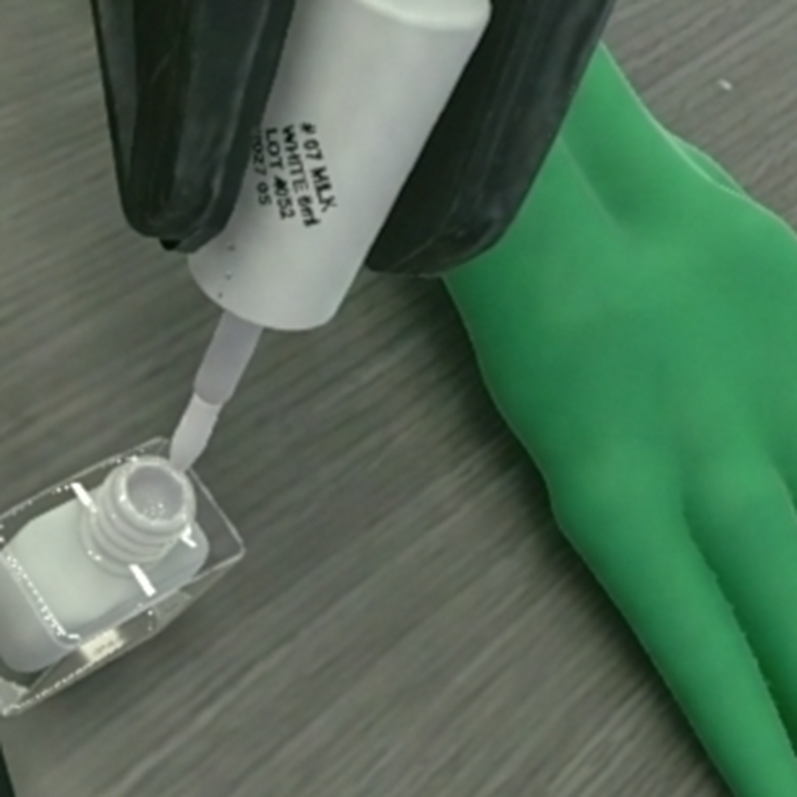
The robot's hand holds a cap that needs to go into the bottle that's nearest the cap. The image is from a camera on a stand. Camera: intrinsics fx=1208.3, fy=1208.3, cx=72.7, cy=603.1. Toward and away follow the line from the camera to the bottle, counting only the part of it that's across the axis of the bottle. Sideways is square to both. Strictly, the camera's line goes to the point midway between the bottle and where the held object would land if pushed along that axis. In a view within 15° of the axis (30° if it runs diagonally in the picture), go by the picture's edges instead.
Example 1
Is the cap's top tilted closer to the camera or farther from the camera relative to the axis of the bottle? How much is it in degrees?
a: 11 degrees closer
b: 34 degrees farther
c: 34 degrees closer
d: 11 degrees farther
d
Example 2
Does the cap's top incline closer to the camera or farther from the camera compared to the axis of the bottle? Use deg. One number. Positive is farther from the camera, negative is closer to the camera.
11
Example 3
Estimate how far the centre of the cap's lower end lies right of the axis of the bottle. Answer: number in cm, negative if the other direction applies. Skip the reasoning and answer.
0.01
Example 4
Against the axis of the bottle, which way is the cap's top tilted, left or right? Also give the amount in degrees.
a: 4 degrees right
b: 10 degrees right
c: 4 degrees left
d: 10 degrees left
d
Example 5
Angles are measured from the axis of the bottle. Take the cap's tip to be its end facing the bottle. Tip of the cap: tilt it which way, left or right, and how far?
10° to the left
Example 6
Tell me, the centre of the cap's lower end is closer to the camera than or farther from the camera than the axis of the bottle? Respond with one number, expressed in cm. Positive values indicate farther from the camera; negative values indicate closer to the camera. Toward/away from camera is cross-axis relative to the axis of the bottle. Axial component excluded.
0.01
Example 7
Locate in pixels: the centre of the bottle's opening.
[156, 491]
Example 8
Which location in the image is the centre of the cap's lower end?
[177, 466]
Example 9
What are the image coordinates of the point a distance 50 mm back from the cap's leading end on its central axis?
[362, 58]
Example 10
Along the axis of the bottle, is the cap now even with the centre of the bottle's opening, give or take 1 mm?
no
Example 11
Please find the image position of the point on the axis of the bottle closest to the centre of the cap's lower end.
[176, 466]
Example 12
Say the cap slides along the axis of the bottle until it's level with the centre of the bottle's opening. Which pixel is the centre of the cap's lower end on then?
[157, 491]
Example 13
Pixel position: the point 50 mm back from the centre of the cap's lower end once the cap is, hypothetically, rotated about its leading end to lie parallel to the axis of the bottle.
[411, 169]
